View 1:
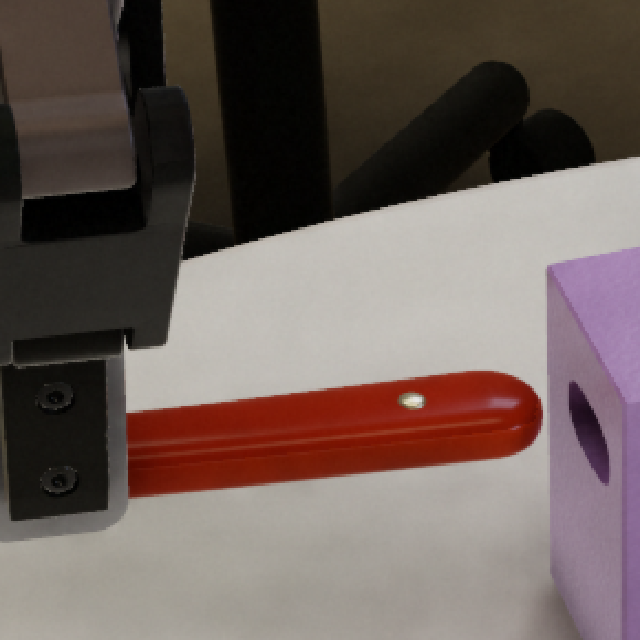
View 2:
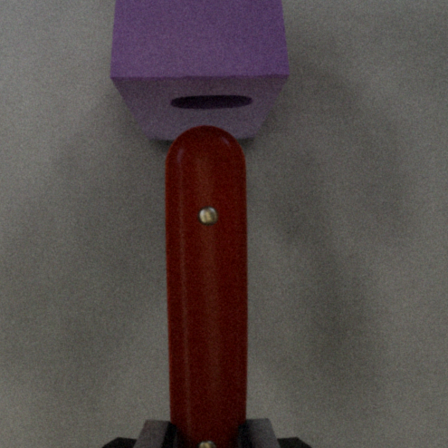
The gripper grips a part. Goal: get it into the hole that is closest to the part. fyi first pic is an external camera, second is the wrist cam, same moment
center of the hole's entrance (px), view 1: (588, 432)
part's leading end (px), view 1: (540, 407)
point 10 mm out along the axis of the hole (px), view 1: (525, 445)
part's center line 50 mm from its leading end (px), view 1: (211, 454)
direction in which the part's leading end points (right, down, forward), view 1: [0.96, -0.14, 0.24]
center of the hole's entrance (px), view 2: (211, 102)
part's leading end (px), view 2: (205, 126)
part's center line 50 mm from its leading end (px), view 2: (210, 357)
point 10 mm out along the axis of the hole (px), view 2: (212, 144)
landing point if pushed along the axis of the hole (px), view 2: (204, 96)
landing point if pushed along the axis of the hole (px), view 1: (585, 398)

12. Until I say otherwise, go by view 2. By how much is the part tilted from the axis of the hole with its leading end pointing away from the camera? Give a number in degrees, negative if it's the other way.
4

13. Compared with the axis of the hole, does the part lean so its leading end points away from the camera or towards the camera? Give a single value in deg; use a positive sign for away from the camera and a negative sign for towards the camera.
4

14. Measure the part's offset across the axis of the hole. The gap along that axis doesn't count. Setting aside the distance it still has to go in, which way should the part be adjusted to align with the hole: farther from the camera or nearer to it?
Farther

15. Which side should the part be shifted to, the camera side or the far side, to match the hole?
The far side, 5 mm.

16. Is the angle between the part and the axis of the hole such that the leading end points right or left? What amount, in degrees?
right, 1°

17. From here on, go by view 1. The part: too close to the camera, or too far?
Too close

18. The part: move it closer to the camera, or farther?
Farther
